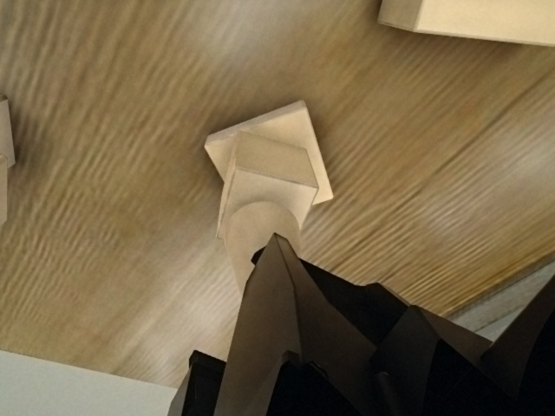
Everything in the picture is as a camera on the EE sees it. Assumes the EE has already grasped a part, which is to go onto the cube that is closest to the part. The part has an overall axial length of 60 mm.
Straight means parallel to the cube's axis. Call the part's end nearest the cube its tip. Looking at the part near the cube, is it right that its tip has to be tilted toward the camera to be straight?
Yes
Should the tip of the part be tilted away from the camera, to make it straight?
No
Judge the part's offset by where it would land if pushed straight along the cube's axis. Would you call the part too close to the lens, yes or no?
No
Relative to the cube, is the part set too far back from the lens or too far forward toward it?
Too far back from the lens, 1.0 mm.
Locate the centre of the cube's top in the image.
(265, 214)
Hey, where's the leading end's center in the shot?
(262, 235)
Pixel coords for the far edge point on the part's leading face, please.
(264, 266)
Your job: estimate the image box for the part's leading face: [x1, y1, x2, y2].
[224, 200, 299, 266]
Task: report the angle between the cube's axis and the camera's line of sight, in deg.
38.0°
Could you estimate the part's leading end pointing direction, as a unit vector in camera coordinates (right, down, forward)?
[-0.14, -0.42, 0.90]
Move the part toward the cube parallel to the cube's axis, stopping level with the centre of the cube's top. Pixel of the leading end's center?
(261, 217)
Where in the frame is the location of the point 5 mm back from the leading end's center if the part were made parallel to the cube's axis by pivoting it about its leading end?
(263, 246)
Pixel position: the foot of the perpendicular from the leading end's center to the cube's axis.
(267, 232)
